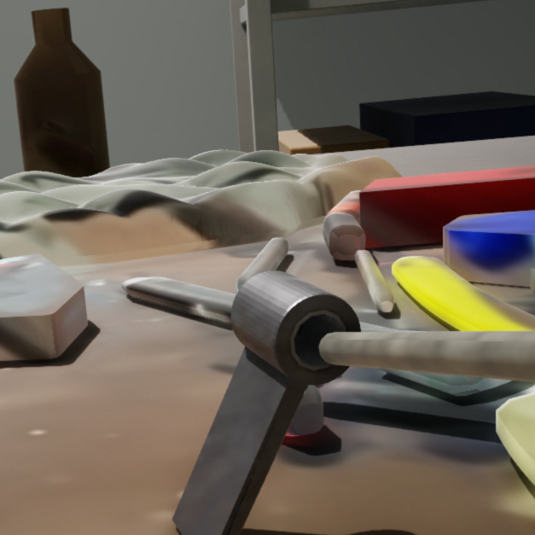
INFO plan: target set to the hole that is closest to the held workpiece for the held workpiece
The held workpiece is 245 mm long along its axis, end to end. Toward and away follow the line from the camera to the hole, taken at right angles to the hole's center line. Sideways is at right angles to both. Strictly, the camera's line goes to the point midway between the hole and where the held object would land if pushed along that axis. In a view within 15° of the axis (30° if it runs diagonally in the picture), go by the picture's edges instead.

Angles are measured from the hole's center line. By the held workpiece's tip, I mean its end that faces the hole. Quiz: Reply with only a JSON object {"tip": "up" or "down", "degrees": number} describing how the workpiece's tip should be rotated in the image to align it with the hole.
{"tip": "up", "degrees": 10}

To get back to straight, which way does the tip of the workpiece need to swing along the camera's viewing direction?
Toward the camera
